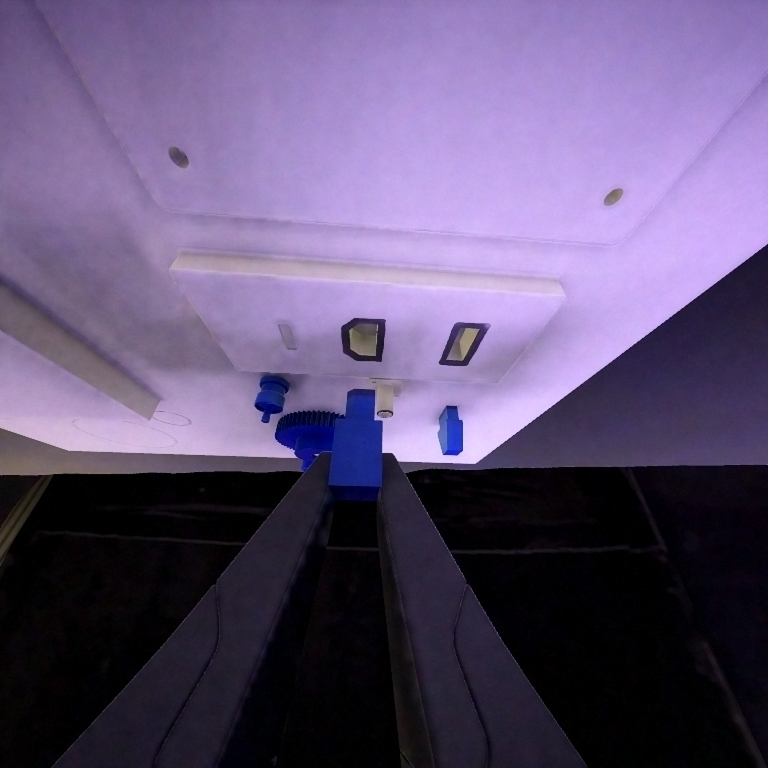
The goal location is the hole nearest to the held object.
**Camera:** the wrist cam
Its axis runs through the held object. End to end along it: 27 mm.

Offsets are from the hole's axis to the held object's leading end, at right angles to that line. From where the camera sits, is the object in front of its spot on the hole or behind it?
in front

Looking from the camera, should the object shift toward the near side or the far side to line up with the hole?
Far side

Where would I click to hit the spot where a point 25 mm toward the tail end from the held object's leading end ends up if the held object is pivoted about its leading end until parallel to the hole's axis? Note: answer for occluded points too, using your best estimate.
[355, 487]

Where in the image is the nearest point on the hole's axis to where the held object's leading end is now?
[358, 405]

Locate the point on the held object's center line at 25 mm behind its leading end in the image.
[355, 487]

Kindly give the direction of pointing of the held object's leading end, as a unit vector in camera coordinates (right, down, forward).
[0.01, -0.85, 0.53]

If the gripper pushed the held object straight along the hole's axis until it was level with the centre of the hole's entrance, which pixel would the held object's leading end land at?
[365, 338]

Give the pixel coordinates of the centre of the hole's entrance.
[363, 341]

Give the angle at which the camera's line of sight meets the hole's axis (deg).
49°

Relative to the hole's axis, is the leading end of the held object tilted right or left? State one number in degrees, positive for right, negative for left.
0

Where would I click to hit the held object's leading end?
[360, 402]

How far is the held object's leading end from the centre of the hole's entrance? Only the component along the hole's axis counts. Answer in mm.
26.4 mm

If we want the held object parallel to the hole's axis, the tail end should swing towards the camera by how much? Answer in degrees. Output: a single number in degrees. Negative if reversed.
0

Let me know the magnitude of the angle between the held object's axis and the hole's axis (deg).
0°
